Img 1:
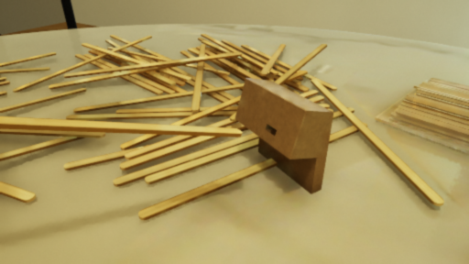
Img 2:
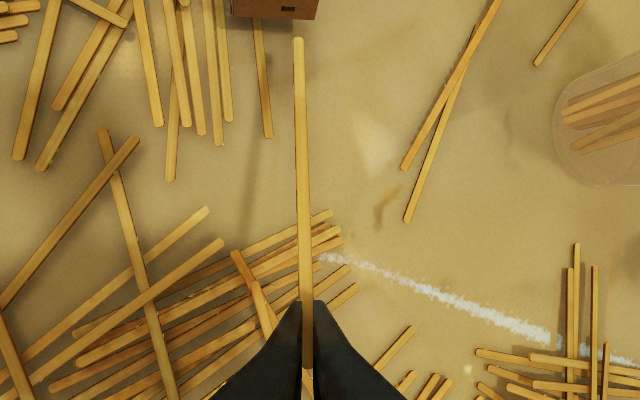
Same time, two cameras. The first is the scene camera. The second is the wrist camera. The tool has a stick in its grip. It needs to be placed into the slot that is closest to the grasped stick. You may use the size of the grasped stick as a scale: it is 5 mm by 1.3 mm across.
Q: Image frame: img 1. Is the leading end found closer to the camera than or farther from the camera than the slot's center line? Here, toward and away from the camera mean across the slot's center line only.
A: Closer

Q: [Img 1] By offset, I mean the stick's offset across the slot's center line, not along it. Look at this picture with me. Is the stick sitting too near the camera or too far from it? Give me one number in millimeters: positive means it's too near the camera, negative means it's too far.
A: +2.2 mm

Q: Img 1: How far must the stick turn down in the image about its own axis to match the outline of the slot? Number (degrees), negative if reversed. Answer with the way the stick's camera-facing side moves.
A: 0

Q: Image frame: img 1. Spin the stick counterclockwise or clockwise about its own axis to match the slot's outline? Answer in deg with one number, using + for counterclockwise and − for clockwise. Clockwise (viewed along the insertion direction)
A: 0

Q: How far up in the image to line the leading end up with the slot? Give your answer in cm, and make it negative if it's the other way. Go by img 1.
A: +0.11

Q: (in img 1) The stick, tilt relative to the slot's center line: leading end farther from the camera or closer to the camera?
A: Closer

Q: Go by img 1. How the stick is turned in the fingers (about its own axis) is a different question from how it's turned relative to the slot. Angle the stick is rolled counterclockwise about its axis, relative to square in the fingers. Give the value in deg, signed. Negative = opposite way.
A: -10

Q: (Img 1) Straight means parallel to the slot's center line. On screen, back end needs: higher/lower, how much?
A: Lower, 2°
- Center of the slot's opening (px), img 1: (270, 129)
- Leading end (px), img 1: (240, 132)
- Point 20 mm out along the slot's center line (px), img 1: (229, 129)
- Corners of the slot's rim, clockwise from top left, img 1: (267, 123), (276, 130), (274, 136), (265, 129)
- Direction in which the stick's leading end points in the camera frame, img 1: [0.87, 0.04, 0.49]
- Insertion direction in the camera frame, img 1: [0.81, 0.00, 0.59]
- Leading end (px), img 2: (298, 37)
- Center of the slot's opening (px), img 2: (287, 9)
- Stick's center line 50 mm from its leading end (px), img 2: (301, 138)
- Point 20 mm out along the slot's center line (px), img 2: (293, 44)
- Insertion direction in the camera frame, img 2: [-0.16, -0.94, 0.31]
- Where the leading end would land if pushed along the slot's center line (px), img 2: (293, 9)
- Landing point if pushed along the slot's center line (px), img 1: (274, 132)

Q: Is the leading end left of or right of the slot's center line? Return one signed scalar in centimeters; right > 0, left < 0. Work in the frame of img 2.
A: +0.24

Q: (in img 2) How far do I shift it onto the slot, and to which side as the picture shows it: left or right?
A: 2.4 mm to the left
